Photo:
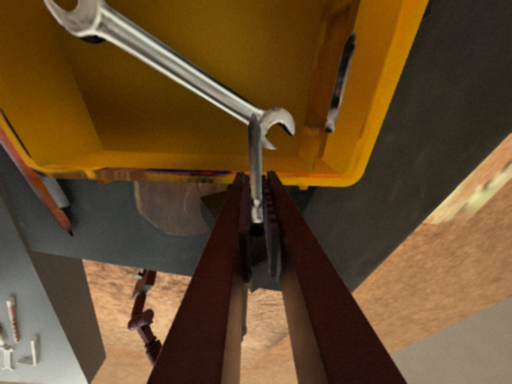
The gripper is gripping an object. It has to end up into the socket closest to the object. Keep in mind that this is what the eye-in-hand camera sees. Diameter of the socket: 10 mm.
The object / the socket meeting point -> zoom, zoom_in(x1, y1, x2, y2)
zoom_in(210, 170, 310, 270)
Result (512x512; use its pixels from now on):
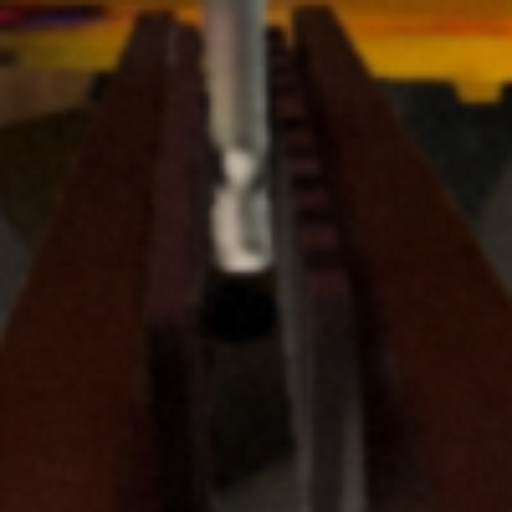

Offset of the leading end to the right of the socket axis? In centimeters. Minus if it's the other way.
0.1

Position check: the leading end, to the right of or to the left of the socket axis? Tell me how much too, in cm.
Right, 0.1 cm

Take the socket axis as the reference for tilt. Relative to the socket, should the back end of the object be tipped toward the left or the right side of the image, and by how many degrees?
Toward the right side, 4 degrees

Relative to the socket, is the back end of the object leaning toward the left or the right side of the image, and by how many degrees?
Toward the left side, 4 degrees

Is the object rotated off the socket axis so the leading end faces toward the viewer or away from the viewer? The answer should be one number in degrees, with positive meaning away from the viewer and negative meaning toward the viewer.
-11

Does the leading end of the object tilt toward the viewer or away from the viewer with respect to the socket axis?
Toward
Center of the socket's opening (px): [235, 311]
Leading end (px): [243, 260]
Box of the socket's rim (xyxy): [190, 282, 280, 343]
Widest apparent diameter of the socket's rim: 90 px
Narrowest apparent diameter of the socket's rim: 61 px
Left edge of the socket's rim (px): [189, 309]
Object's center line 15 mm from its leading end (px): [238, 125]
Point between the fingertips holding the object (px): [237, 111]
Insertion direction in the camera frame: [-0.04, 0.89, 0.45]
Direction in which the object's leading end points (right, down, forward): [0.04, 0.96, 0.27]
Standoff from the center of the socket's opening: 0.7 cm
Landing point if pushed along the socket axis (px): [241, 312]
